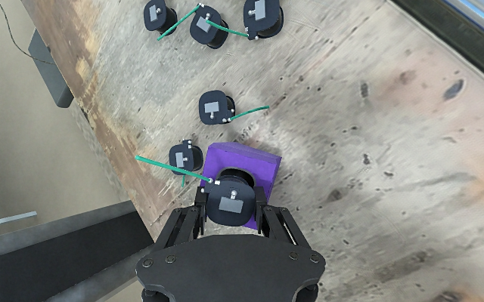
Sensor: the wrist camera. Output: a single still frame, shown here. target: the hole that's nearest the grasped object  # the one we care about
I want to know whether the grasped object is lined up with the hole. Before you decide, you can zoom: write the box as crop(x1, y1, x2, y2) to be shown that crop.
crop(160, 150, 270, 260)
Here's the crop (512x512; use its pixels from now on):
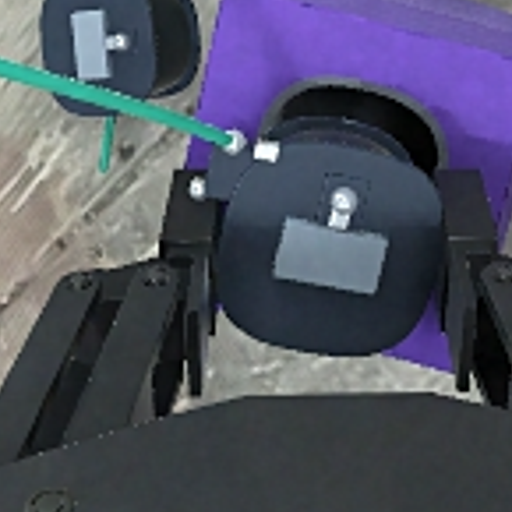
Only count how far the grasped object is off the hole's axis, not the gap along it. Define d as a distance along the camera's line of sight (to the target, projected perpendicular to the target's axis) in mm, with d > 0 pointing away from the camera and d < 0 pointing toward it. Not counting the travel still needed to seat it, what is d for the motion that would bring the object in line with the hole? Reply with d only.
-4.2
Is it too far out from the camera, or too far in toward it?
Too far out from the camera, 4.2 mm.
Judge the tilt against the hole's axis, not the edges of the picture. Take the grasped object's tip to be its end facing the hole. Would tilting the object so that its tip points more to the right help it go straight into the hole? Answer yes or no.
yes
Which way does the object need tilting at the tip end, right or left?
Right
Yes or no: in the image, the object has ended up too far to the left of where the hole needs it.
Yes
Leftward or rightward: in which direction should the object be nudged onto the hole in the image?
Rightward
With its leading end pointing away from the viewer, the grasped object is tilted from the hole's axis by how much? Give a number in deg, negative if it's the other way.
4
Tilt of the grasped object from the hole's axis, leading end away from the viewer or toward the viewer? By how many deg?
Away, 4°
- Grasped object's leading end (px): (326, 201)
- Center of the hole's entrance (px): (347, 173)
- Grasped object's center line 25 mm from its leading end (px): (331, 262)
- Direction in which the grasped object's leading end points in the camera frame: [-0.08, -0.19, 0.98]
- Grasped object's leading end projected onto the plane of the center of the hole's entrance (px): (331, 190)
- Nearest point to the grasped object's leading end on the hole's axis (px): (343, 184)
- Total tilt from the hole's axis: 10°
